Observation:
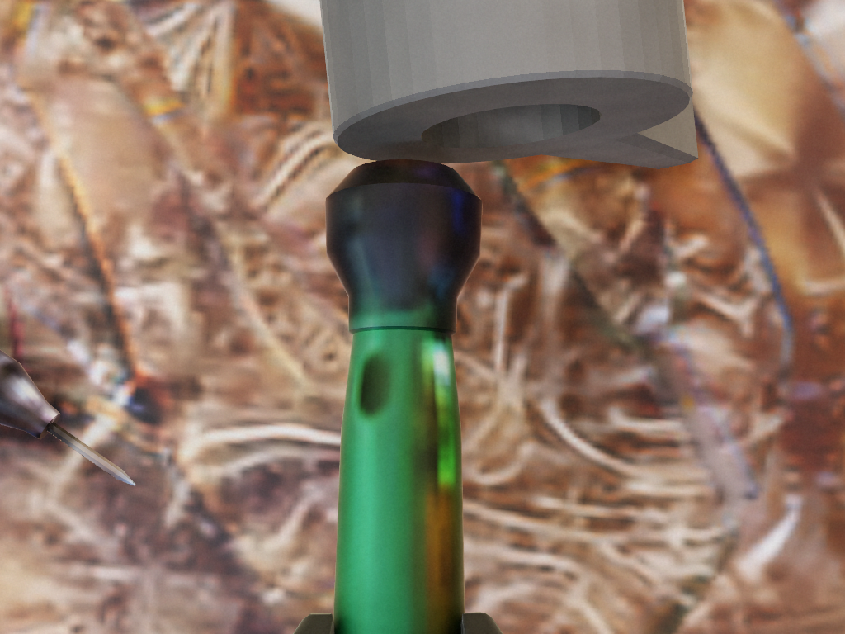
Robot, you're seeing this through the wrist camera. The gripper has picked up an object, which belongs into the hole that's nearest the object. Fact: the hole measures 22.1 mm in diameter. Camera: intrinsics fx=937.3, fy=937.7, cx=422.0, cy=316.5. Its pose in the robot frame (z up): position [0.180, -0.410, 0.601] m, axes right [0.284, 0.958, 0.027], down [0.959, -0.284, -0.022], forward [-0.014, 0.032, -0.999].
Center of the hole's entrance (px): [510, 127]
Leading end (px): [404, 175]
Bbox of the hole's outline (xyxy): [420, 103, 601, 148]
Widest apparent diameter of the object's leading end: 128 px
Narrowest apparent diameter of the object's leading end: 36 px
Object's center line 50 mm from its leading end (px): [399, 591]
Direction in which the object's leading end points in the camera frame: [0.01, -0.99, 0.13]
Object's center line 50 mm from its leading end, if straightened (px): [444, 580]
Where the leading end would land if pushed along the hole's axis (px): [400, 139]
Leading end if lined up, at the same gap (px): [514, 163]

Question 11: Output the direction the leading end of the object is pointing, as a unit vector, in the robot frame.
[-0.95, 0.29, -0.11]

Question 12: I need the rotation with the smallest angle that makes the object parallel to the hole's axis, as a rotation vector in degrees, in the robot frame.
[1, 6, 6]

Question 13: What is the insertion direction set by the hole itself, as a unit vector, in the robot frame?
[-0.98, 0.19, 0.00]

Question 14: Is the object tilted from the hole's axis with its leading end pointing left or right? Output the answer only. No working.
Right

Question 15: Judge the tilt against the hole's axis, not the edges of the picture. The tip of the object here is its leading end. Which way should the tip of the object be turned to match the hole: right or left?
Left

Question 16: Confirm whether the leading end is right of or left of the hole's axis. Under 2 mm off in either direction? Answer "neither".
Left

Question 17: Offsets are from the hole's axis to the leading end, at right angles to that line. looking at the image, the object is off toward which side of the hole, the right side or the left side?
the left side

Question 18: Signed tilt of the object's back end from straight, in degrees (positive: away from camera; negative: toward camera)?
-7°

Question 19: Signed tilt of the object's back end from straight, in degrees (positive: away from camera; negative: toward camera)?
-7°
